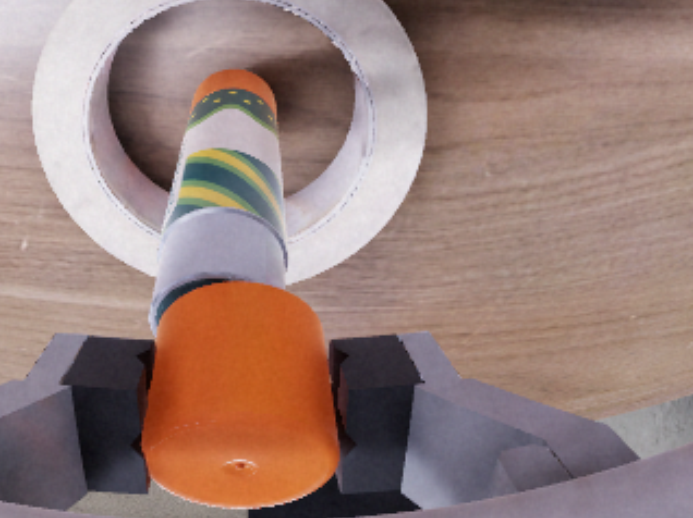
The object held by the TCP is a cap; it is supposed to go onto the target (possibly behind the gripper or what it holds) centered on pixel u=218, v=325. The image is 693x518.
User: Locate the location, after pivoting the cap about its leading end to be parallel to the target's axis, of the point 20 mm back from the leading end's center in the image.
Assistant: (237, 441)
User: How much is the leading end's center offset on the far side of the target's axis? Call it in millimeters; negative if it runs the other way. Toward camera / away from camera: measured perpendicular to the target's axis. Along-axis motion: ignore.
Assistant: -4.7
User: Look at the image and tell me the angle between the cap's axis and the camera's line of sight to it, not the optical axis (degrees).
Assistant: 48°
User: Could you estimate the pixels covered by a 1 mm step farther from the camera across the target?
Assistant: 4.0
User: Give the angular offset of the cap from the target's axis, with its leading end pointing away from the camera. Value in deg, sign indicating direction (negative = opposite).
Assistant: -2
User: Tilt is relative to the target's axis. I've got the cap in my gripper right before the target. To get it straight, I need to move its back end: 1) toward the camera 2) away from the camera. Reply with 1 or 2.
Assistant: 1
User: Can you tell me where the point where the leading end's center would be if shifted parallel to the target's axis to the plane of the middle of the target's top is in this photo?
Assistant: (241, 307)
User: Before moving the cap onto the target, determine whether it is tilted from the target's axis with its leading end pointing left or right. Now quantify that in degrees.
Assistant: Left, 1°
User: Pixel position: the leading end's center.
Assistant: (240, 341)
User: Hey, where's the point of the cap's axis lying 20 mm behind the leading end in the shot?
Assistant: (239, 444)
